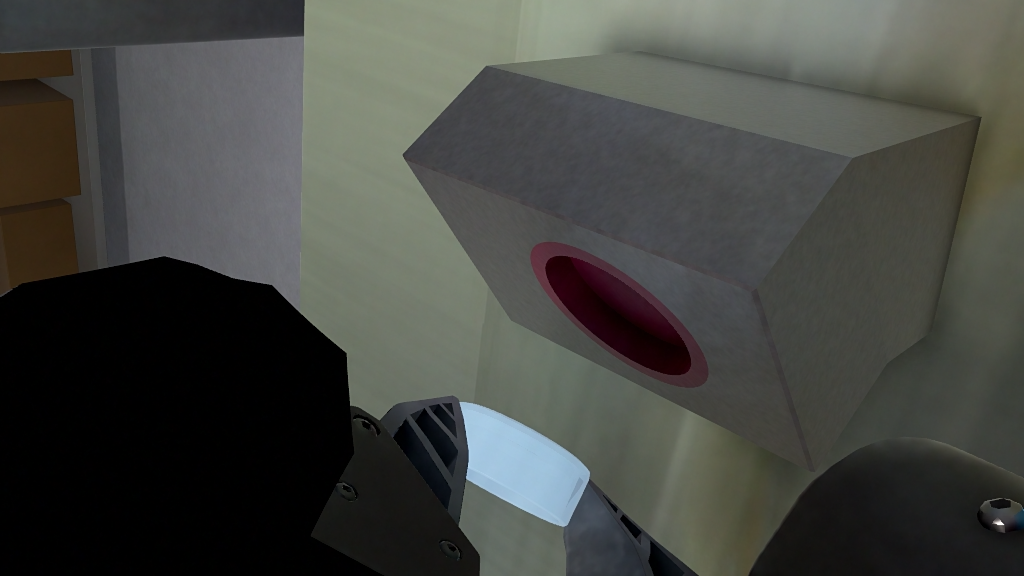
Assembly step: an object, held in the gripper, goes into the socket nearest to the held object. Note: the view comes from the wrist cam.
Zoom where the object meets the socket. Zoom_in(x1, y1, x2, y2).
zoom_in(410, 220, 750, 560)
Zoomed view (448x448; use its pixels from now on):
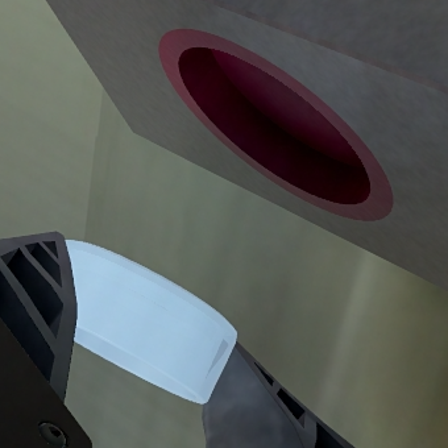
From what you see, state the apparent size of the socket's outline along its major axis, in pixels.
235 px
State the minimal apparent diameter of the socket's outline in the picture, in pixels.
79 px
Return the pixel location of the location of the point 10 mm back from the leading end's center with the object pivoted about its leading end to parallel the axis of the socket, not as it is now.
x=111, y=334
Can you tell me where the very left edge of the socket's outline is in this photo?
x=179, y=56
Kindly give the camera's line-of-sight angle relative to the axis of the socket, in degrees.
70 degrees
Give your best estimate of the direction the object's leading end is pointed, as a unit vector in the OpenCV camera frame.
[0.47, -0.84, 0.27]
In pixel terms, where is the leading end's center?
x=150, y=285
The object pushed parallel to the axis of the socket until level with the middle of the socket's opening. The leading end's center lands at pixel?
x=252, y=155
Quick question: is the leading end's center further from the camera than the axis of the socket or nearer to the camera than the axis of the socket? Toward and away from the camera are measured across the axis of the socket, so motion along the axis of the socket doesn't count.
Further
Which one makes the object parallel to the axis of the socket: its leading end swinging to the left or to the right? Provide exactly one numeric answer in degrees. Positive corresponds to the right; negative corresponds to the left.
10
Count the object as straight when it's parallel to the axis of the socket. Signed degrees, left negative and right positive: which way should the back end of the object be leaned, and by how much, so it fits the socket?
-10°
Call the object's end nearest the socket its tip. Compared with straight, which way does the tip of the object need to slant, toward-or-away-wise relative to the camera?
Away from the camera
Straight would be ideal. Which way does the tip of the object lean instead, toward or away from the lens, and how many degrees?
Toward the lens, 2°
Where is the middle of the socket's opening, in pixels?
x=271, y=127
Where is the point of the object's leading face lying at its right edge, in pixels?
x=238, y=333
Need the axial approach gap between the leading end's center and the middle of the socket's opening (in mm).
28.0 mm
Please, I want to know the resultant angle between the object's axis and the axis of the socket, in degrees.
11 degrees
